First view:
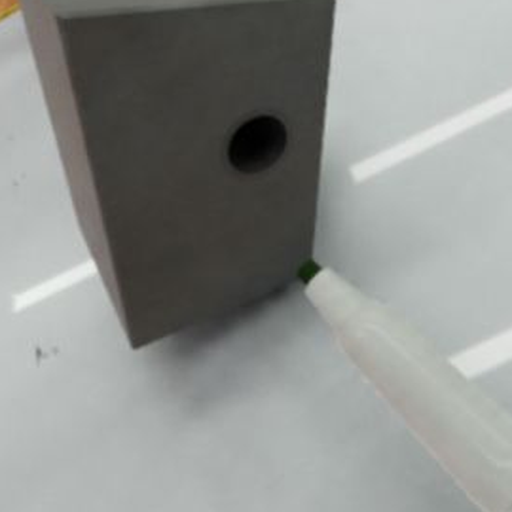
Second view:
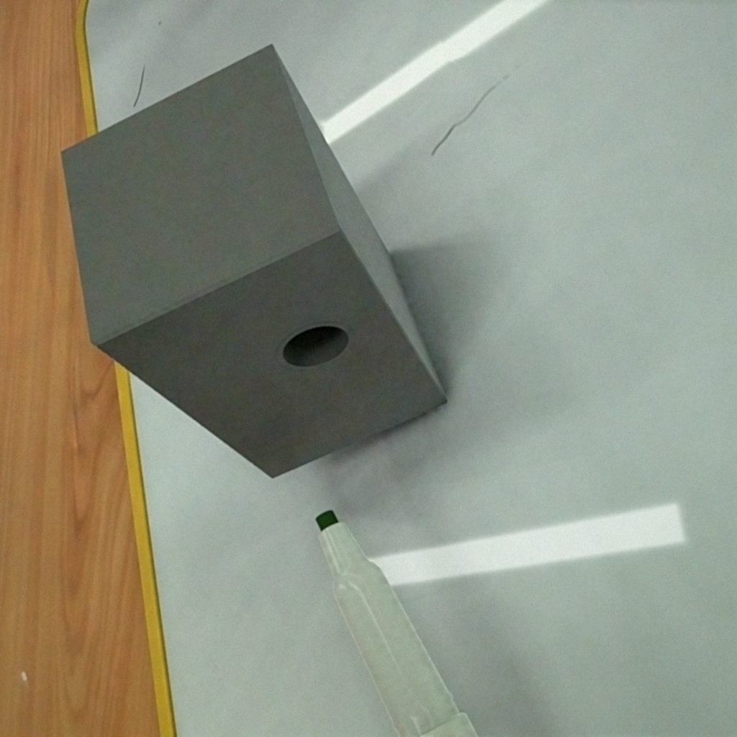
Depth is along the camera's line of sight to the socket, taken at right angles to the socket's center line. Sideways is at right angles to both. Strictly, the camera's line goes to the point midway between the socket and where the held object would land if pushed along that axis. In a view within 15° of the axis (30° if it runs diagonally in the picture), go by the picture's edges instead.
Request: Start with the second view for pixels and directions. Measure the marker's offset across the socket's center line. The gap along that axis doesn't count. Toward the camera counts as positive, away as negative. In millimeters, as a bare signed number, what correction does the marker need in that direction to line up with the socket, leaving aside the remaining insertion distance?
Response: 4

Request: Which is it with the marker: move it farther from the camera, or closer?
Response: Move it closer to the camera, 4 mm.

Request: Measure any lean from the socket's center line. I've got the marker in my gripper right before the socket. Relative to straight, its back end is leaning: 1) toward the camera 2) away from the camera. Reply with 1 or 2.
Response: 2

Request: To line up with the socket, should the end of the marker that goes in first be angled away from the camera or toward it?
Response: away

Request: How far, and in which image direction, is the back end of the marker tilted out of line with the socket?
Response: 10° to the right

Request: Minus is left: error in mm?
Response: -6 mm
